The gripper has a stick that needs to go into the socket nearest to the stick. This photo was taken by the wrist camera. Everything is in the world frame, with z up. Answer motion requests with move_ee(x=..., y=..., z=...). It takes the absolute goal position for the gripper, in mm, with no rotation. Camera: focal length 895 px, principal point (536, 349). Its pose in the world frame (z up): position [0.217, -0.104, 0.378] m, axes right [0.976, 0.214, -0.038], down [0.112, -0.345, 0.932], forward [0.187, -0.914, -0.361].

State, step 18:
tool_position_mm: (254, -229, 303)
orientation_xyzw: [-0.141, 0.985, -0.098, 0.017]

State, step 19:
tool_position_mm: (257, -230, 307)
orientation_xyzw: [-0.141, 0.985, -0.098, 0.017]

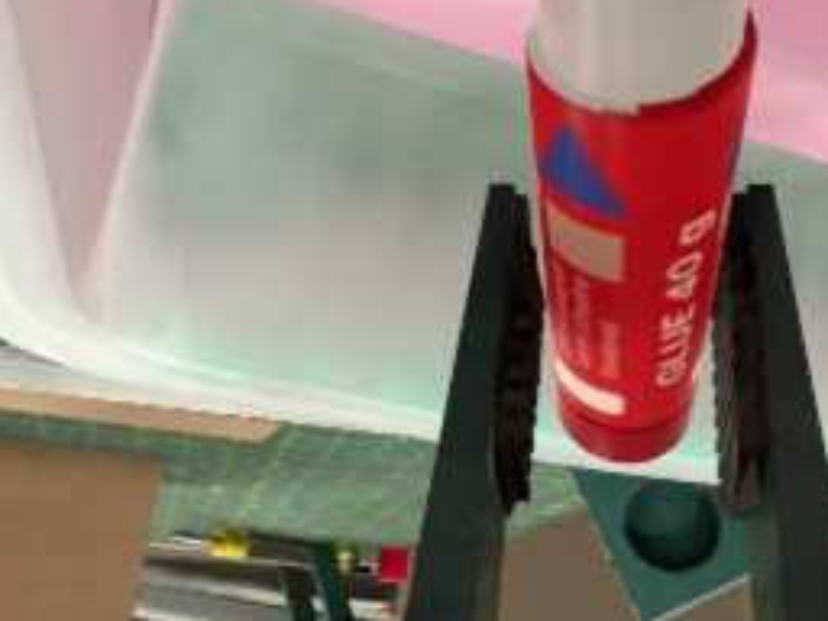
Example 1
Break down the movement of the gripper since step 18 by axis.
(3, -1, 4)
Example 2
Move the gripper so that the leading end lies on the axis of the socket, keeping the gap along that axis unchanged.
move_ee(x=267, y=-227, z=312)
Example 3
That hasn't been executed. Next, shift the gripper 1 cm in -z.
move_ee(x=257, y=-230, z=297)
